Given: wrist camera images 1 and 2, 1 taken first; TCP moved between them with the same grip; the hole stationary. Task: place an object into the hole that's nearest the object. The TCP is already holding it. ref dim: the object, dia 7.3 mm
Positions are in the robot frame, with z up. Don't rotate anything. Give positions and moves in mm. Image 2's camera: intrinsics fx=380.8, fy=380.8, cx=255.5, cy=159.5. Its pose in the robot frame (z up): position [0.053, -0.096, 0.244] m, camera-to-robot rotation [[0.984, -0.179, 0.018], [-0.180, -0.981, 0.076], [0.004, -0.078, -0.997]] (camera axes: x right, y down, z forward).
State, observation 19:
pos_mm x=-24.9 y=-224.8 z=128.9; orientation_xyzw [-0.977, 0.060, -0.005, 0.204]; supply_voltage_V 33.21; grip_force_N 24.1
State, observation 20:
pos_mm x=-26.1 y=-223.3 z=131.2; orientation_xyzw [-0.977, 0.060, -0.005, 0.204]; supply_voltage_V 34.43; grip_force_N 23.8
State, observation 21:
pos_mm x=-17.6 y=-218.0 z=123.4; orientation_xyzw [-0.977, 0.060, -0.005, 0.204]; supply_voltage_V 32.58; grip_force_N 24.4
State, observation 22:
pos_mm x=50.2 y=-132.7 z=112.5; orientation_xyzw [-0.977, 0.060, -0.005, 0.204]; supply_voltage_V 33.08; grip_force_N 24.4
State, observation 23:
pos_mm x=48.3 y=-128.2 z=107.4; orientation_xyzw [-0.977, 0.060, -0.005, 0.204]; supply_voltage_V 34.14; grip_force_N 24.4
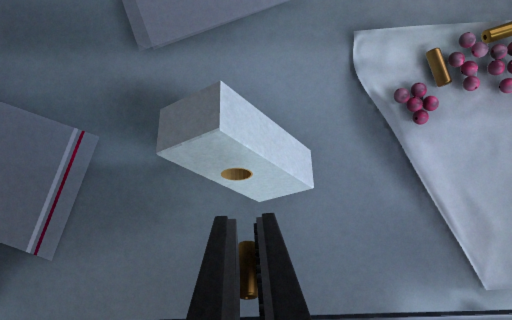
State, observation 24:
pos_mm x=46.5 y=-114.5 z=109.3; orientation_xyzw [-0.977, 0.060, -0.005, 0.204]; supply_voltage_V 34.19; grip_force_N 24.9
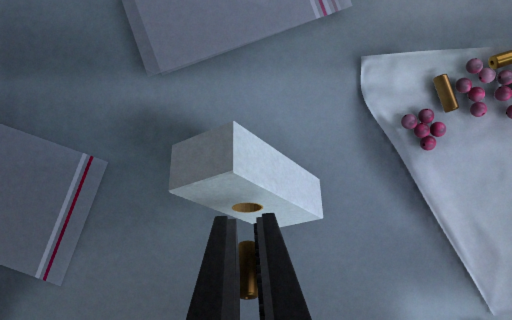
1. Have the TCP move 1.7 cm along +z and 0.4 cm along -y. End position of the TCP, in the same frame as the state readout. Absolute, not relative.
x=46.5 y=-118.5 z=126.3
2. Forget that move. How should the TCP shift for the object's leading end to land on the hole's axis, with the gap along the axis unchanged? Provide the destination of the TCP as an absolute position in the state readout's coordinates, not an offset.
x=46.3 y=-116.0 z=105.5
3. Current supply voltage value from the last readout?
34.19 V
